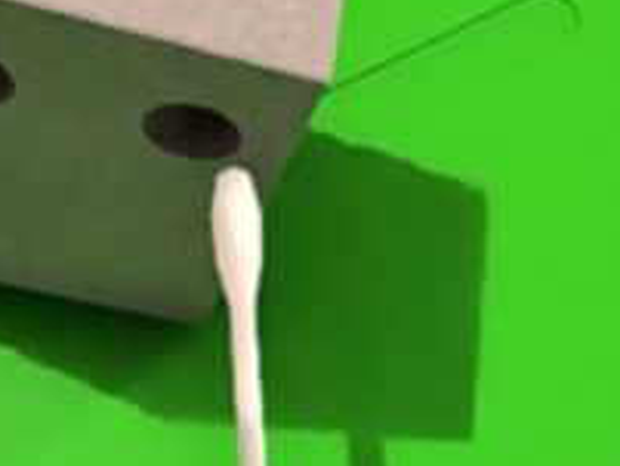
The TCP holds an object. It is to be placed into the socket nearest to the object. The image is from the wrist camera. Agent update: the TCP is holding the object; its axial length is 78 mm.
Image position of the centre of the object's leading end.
[232, 167]
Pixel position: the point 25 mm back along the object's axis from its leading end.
[248, 395]
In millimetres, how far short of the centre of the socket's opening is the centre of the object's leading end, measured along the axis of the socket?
1.5 mm
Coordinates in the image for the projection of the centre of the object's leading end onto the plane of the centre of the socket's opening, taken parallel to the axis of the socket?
[234, 154]
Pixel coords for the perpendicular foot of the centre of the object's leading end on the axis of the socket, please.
[189, 145]
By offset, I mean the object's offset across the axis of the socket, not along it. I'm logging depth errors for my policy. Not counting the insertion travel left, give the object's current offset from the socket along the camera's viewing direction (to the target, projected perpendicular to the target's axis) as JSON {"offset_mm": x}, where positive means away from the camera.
{"offset_mm": 2.6}
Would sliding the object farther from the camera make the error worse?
Yes
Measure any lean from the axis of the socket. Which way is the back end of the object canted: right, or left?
It's canted right.
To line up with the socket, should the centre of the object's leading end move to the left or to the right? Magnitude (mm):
Left, 4.7 mm
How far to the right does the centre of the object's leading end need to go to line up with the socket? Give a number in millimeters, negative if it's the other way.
-4.7
